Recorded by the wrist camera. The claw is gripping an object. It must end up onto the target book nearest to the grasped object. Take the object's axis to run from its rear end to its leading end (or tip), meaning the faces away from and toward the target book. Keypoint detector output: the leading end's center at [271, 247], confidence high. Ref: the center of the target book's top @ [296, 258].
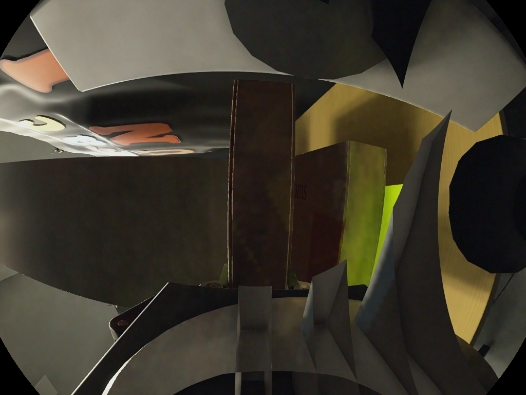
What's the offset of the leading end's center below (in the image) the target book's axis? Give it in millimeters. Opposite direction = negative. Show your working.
Leading end at [271, 247], target book at [296, 258]
Gap along the axis ≈ 32.7 mm
Pushed straight on, it lands at [299, 247]
Its miss has a component of 11.1 px up in the image
Scale that way ≈ 0.88 px/mm
Offset = 11.1 / 0.88 = 12.6 mm
Answer: -12.6

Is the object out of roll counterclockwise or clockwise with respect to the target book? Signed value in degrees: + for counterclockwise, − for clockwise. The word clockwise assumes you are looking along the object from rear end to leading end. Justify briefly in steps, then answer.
Across its leading end, its midline runs from [266, 342] to [274, 120]
Matched to the target book, that would run from [266, 340] to [275, 119]
So it's rolled about 1° counterclockwise
Answer: 1

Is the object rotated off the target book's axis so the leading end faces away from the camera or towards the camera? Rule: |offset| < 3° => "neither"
towards
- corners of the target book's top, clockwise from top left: [284, 158], [348, 139], [305, 381], [272, 304]
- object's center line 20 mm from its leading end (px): [252, 247]
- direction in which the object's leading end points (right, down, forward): [0.99, 0.02, 0.11]
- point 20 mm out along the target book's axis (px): [280, 259]
